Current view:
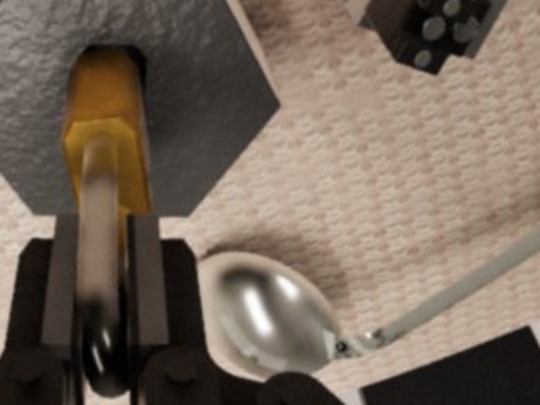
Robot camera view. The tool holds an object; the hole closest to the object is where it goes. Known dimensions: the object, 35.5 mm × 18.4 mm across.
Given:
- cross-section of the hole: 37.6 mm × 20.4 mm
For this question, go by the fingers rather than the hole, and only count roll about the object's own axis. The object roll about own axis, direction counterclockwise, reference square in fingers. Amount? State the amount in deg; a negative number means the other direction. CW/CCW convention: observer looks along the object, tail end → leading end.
8
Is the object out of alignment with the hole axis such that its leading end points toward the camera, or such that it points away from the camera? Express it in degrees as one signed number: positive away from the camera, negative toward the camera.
-1
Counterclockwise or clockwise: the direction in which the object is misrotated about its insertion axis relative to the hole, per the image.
counterclockwise
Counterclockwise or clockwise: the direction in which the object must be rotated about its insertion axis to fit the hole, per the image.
clockwise
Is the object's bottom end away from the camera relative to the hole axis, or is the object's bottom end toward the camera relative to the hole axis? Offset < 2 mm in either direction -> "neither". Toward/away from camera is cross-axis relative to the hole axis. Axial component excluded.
neither
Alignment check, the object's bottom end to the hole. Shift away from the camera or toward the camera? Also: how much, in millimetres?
Away, 2 mm
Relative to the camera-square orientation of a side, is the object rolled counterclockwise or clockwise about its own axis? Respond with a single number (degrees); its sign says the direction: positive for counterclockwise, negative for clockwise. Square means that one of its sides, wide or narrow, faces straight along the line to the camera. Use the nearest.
10
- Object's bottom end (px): (110, 107)
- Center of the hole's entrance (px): (111, 104)
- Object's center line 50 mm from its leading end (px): (107, 232)
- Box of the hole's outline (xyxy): [74, 44, 149, 159]
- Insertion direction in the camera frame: [-0.06, -0.56, 0.83]
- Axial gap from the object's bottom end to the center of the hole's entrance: 4 mm
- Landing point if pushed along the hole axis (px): (110, 99)
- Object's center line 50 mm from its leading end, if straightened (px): (106, 229)
